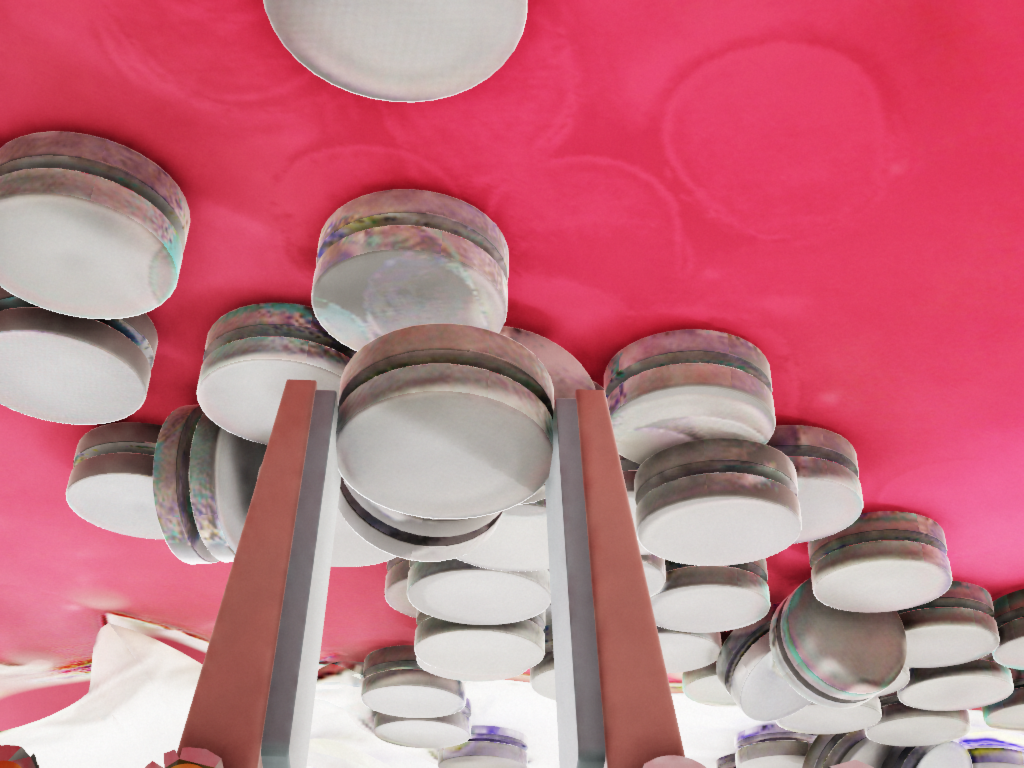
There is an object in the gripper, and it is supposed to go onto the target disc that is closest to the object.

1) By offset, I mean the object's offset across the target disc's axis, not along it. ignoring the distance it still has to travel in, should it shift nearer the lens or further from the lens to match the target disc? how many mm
further from the lens, 7.7 mm
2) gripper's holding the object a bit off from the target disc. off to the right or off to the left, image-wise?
to the right
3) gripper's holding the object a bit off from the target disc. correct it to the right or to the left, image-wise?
to the left
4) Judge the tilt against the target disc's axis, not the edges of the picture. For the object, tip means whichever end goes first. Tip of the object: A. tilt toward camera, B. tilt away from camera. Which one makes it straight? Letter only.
A
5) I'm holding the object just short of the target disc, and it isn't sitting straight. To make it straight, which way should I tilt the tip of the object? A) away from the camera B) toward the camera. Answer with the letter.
B
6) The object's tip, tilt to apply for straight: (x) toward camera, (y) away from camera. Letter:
x
